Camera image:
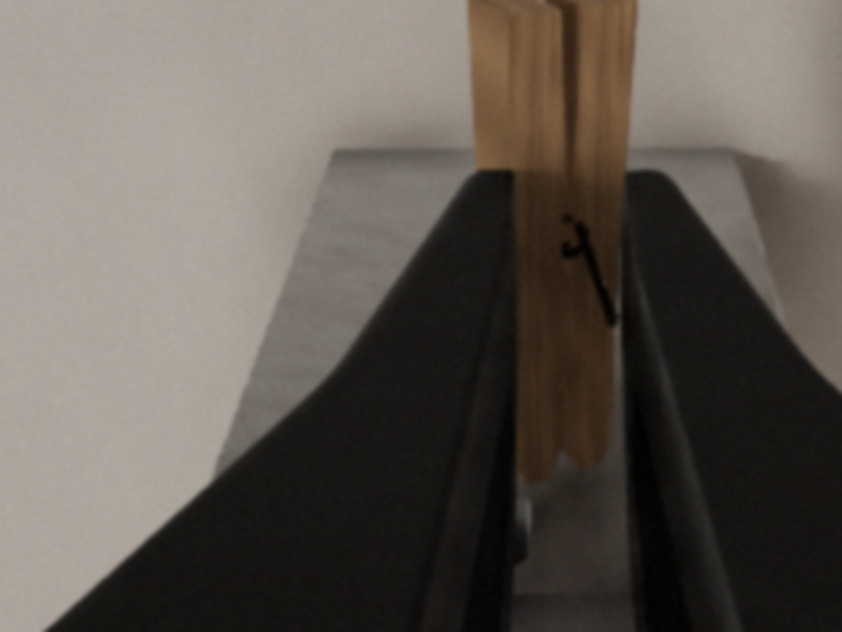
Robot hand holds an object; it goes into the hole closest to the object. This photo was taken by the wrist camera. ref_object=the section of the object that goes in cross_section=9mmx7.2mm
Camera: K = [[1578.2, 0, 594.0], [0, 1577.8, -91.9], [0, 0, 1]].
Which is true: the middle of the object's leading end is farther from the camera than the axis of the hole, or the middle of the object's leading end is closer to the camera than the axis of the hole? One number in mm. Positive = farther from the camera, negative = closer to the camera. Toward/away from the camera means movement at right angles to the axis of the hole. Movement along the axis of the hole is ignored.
6
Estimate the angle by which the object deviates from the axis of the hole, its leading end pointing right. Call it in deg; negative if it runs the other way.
-1
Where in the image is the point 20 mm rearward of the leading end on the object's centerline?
(550, 211)
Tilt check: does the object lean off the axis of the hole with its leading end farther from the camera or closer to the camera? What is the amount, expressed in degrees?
0°
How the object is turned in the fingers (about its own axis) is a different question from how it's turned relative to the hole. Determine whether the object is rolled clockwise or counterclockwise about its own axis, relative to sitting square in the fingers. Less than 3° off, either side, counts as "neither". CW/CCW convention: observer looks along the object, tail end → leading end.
counterclockwise
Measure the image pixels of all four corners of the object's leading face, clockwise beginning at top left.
(481, 446), (572, 421), (612, 461), (518, 488)
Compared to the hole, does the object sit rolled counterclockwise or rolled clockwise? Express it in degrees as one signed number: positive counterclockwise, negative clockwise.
28
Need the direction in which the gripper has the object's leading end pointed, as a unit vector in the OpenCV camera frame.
[-0.02, 0.98, 0.21]
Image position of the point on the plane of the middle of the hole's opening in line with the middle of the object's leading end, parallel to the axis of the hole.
(546, 482)
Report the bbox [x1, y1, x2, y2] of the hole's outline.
[392, 498, 530, 565]
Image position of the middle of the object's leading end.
(546, 453)
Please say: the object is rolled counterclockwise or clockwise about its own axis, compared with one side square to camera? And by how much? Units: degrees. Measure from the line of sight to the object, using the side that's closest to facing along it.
28° counterclockwise
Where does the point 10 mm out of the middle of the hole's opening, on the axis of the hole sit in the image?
(460, 408)
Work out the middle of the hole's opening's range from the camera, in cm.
12.5 cm
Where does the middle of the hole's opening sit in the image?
(462, 531)
